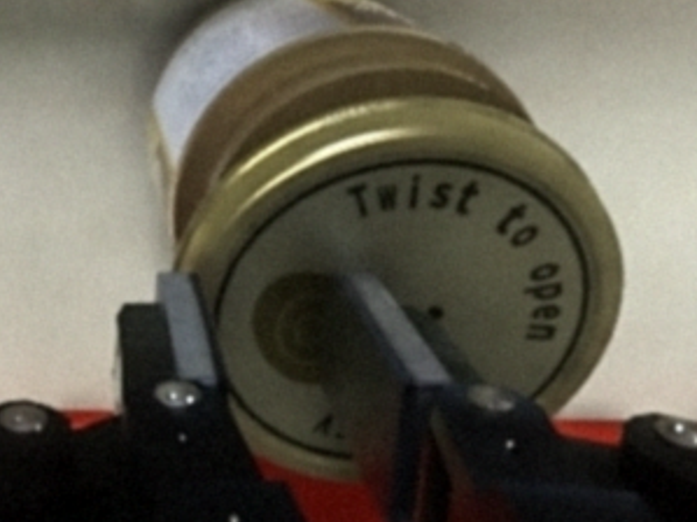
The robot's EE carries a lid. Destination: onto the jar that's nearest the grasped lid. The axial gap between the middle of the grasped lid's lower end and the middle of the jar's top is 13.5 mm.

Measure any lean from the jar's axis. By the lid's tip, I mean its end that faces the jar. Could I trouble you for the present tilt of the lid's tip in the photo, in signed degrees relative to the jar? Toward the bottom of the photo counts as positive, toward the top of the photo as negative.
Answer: -9°
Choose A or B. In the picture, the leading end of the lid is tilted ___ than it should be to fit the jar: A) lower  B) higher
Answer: B
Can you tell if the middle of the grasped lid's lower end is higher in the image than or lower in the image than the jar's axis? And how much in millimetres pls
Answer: Lower, 3.0 mm
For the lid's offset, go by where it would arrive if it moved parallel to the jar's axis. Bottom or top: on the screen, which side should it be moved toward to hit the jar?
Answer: top
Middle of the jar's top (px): (383, 245)
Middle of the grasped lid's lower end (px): (382, 292)
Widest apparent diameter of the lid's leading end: 447 px
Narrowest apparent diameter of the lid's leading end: 348 px
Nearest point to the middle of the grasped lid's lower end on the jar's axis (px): (407, 276)
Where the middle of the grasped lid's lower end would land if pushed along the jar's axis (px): (360, 260)
